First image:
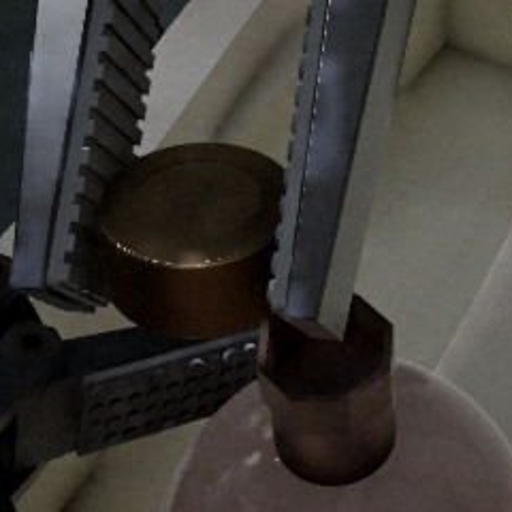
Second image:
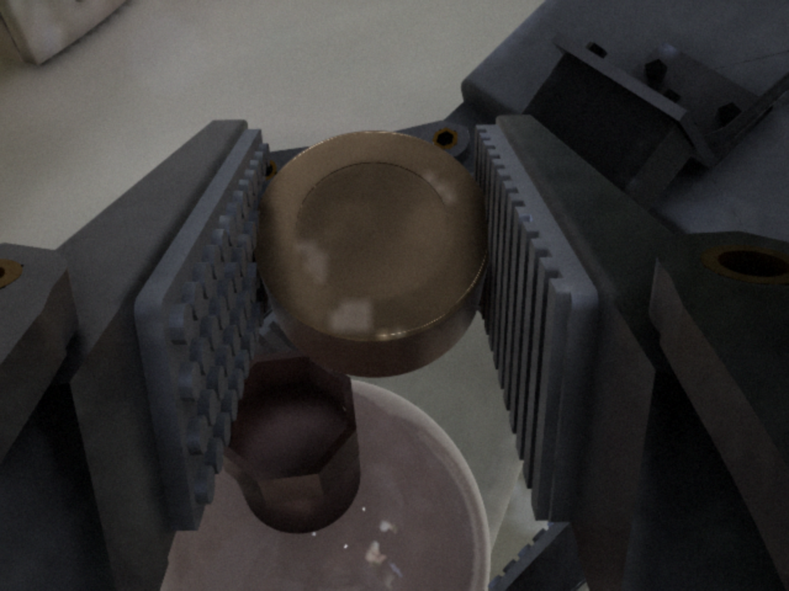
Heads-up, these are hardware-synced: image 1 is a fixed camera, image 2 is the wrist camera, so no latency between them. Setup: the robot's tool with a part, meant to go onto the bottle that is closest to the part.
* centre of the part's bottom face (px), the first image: [205, 274]
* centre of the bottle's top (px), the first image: [324, 345]
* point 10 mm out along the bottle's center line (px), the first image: [320, 309]
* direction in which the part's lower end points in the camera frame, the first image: [-0.02, 0.78, 0.62]
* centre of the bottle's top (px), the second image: [284, 411]
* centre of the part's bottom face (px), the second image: [375, 278]
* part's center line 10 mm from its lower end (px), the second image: [373, 243]
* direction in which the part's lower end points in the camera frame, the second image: [0.00, 0.41, 0.91]
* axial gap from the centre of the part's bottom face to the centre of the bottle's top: 25.4 mm
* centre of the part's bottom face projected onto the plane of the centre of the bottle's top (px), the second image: [379, 368]
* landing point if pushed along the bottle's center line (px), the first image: [225, 371]

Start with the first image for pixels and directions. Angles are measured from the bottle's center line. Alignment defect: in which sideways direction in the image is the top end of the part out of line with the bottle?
Right

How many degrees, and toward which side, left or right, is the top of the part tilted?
3 degrees, right

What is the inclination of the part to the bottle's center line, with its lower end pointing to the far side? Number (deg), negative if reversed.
-10

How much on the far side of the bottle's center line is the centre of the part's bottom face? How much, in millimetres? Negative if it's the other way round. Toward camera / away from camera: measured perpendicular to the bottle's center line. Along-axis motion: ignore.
-1.8

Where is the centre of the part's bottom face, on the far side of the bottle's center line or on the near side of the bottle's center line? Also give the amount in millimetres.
near side, 1.8 mm

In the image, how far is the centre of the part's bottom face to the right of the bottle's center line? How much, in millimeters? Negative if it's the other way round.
-16.8

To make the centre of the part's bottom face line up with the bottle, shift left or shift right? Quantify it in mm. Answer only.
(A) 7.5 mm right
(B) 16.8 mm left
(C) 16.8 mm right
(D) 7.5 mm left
C

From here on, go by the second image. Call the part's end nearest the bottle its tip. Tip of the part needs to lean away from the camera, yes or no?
No

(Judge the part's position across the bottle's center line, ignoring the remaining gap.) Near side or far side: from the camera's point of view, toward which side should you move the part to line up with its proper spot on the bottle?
Near side

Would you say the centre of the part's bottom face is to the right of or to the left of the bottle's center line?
right

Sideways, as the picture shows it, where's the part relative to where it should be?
Too far right
